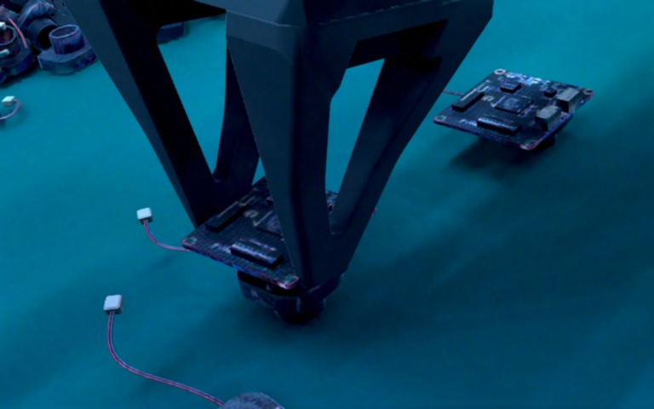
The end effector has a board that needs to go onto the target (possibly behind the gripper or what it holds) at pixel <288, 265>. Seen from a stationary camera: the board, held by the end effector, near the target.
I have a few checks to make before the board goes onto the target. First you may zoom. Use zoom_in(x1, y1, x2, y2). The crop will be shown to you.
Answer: zoom_in(150, 149, 410, 409)
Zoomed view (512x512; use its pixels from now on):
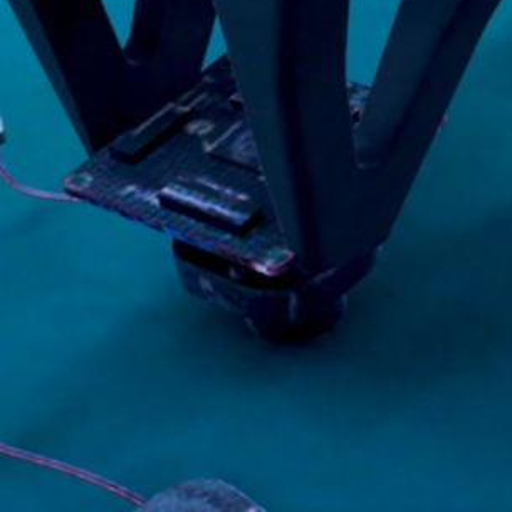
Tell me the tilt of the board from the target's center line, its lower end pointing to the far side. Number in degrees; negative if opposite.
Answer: 2
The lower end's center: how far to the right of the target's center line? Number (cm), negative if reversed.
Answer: -0.02
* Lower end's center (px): [256, 159]
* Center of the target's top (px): [273, 228]
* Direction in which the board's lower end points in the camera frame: [0.12, 0.82, 0.56]
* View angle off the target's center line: 54 deg
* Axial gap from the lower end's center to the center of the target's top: 1.21 cm
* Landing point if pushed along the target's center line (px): [272, 230]
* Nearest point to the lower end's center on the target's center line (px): [257, 157]
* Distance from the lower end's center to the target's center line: 0.04 cm
